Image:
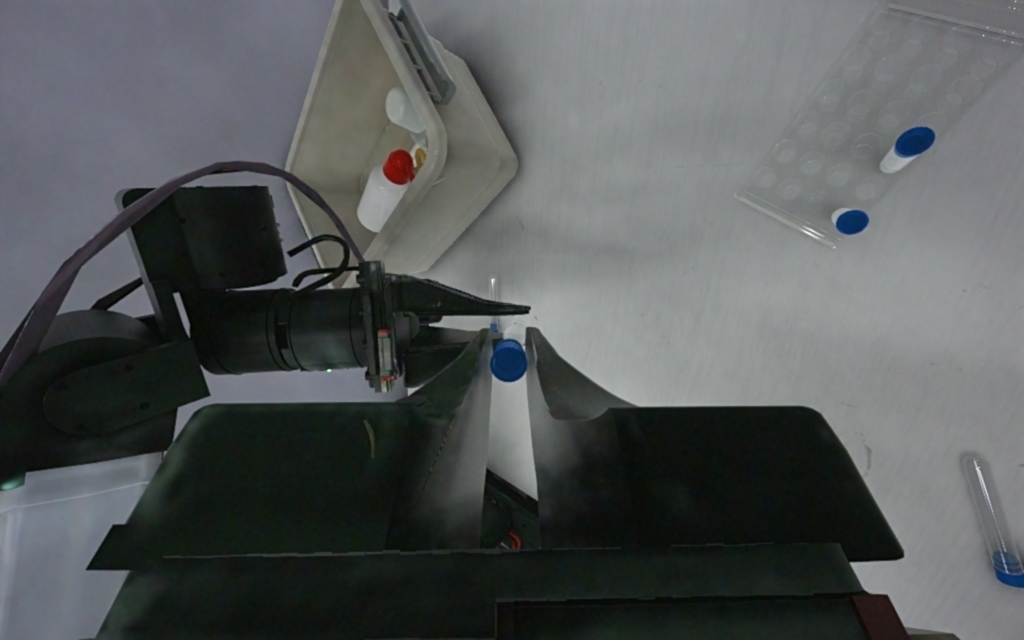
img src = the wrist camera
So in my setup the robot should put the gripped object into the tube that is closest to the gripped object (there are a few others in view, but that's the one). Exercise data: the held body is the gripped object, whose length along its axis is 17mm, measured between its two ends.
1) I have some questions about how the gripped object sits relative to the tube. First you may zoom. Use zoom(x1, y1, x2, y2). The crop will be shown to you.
zoom(460, 290, 560, 390)
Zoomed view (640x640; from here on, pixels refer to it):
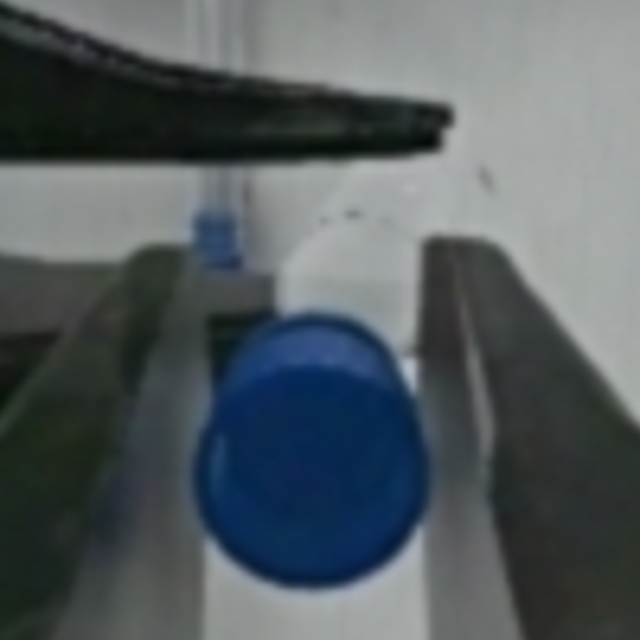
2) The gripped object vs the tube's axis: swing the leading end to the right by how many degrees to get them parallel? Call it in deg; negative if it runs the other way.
3.9
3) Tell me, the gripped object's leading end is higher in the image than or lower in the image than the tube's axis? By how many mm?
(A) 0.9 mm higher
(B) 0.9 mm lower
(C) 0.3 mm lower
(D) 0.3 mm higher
B
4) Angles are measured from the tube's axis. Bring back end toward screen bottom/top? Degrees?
Toward screen top, 5.7°
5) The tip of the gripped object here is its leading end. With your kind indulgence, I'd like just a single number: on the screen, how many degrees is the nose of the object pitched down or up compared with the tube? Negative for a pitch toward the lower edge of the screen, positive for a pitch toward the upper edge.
+5.7°
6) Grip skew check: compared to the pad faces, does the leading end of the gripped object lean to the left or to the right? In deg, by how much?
0.5° right
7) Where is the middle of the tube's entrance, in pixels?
[355, 292]
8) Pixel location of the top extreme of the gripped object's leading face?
[315, 304]
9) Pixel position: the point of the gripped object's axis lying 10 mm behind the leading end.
[313, 441]
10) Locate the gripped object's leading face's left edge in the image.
[226, 391]
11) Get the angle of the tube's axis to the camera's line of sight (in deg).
9.1
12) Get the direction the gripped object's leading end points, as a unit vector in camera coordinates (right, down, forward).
[0.01, -0.20, 0.98]
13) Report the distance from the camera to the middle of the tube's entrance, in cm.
17.5 cm
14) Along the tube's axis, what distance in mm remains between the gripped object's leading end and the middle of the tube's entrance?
Hard to tell when looking along the axis: probably 23 to 41 mm. A side view would settle it.
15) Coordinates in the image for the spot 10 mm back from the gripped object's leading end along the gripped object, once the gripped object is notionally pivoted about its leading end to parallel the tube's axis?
[301, 424]
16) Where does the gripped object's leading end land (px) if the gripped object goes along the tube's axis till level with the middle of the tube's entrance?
[353, 304]
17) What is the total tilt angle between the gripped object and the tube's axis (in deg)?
6.9
